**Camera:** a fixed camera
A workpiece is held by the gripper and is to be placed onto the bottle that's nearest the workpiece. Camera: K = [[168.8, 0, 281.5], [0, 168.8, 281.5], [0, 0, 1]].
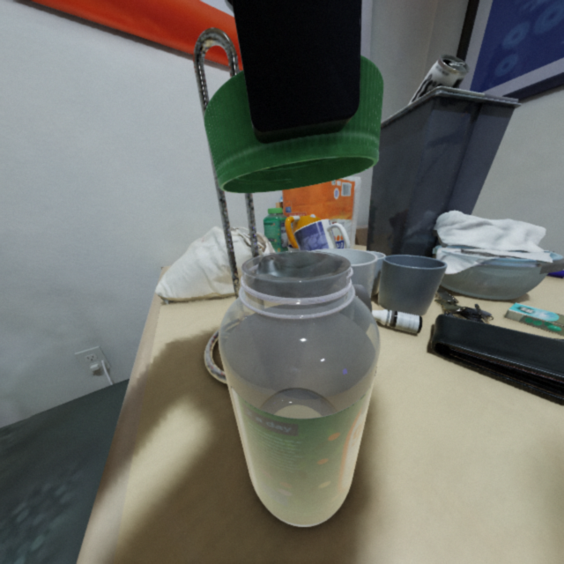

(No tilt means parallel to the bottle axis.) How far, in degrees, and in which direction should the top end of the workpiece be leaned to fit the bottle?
5° to the right
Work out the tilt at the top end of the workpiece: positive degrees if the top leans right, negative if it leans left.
-5°
